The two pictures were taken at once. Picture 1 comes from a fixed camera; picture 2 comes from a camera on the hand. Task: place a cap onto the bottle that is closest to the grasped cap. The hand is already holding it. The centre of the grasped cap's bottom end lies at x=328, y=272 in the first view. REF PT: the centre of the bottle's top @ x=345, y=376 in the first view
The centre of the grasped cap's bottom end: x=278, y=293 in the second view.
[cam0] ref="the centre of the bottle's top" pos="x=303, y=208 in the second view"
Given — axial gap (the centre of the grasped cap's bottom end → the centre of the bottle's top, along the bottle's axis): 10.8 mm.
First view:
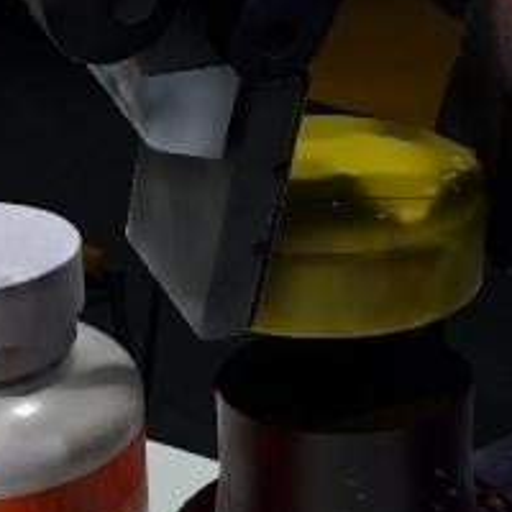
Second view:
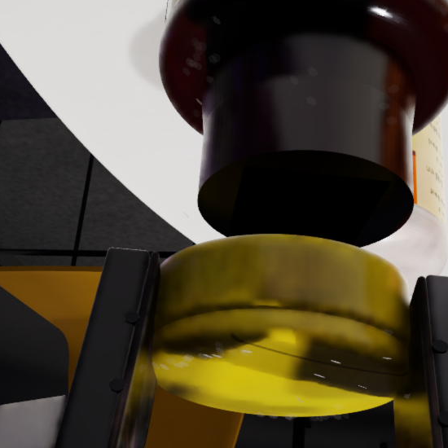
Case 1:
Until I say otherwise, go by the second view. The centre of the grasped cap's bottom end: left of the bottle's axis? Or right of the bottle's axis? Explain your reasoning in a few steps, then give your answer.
Leading end at x=278, y=293, bottle at x=303, y=208
Gap along the axis ≈ 10.8 mm
Pushed straight on, it lands at x=281, y=232
Its miss has a component of 21.2 px left
Scale that way ≈ 6.35 px/mm
Offset = 21.2 / 6.35 = 3.3 mm
So: left
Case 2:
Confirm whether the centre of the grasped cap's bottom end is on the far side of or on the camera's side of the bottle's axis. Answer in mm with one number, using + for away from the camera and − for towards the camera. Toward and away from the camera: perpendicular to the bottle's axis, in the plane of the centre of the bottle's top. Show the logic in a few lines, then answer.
The second view: leading end at x=278, y=293, bottle at x=303, y=208
The first view: leading end at x=328, y=272, bottle at x=345, y=376
Let g be the gap along the axis, d the offset away from the second view's camera, and s the offset to the right in the second view
s ≈ -3.3 mm
In the second view it looks 13.4 mm out along the axis: 0.88 g + 0.48 d + 0.01 s = 13.4
In the first view it looks -2.0 mm across the axis (right is positive): -0.57 d - 0.82 s = -2.0
Solving: g = 10.8 mm, d = 8.3 mm
So: +8.3
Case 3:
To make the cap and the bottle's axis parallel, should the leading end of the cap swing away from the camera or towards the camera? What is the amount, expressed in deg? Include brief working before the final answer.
If it were straight, the cap would be seen about 67° from end-on
It's seen about 66° from end-on
Its rear end leans 67 - 66 = 1° towards the camera, so its leading end points away from the camera
So: towards, 1 deg
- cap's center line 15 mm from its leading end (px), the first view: x=327, y=163
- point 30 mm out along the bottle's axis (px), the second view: x=297, y=398
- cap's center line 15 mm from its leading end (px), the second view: x=274, y=384
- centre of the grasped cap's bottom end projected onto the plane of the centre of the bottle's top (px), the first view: x=329, y=348
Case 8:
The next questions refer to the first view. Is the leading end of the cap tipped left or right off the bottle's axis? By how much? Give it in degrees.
0 deg
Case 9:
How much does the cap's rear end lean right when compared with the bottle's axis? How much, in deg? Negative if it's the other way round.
0
